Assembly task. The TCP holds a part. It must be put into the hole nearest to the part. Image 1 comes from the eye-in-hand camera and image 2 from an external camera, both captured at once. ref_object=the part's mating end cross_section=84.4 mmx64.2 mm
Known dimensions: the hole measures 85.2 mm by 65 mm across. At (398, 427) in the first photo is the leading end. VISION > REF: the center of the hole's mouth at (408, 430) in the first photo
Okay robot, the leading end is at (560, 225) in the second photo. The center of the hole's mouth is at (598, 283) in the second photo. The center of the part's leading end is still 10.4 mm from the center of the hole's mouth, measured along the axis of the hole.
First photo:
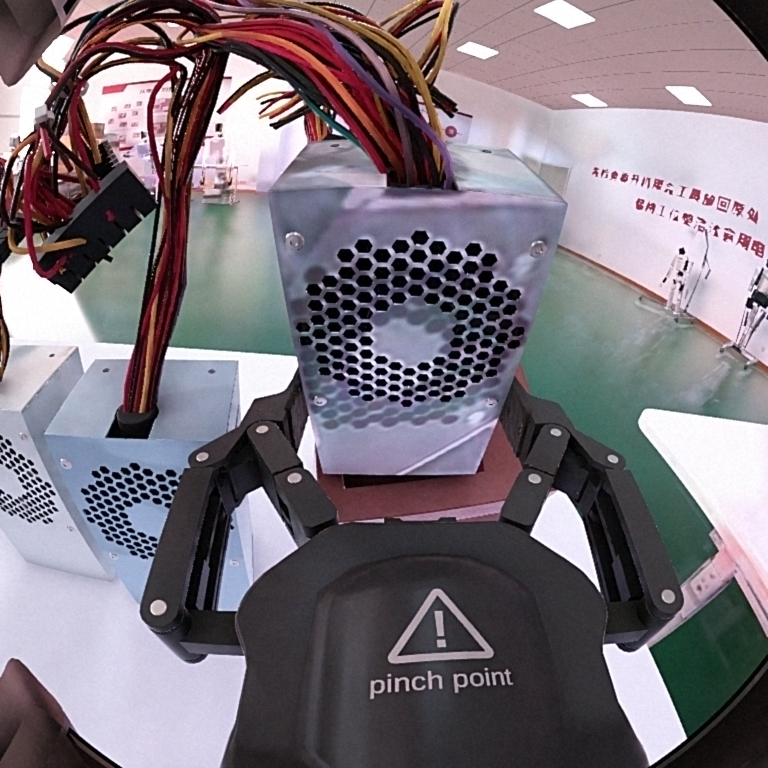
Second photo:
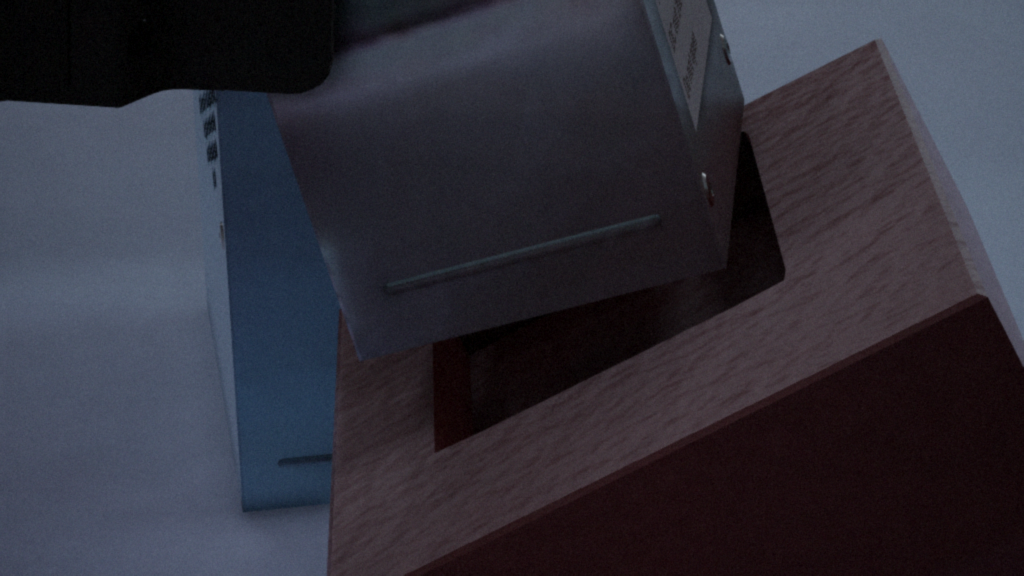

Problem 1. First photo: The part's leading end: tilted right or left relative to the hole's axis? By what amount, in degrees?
1.9° right
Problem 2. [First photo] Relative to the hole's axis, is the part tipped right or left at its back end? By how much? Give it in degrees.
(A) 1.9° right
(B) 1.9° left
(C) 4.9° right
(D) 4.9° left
B
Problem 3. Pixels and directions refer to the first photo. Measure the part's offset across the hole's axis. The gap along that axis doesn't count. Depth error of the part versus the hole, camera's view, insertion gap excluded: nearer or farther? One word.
nearer
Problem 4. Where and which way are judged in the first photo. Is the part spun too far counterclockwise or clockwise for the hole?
Clockwise
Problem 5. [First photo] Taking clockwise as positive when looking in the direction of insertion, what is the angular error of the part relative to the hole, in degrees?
7.1°
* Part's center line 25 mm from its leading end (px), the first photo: (400, 400)
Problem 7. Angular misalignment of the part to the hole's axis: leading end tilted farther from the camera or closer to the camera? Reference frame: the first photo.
Closer
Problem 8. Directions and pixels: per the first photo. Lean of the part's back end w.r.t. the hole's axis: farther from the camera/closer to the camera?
Farther
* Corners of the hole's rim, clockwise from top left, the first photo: (335, 391), (463, 379), (485, 471), (342, 488)
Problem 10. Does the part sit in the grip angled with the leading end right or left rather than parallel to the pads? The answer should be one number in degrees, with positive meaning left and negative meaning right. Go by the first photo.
0.0
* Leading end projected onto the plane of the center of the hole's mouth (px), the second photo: (588, 275)
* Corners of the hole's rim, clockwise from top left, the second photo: (431, 286), (746, 128), (788, 279), (434, 454)
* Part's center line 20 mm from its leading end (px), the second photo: (526, 121)
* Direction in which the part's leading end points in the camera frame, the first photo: [-0.01, 0.67, 0.75]
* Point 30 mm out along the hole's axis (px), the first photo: (412, 407)
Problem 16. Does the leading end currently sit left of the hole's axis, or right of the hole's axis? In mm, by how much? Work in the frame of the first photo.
6 mm left
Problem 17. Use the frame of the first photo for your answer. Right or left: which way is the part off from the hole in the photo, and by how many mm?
Left, 6 mm
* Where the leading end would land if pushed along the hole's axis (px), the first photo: (397, 434)
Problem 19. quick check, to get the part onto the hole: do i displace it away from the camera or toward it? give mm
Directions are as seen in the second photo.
toward the camera, 7 mm
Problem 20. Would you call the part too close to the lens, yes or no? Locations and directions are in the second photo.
No
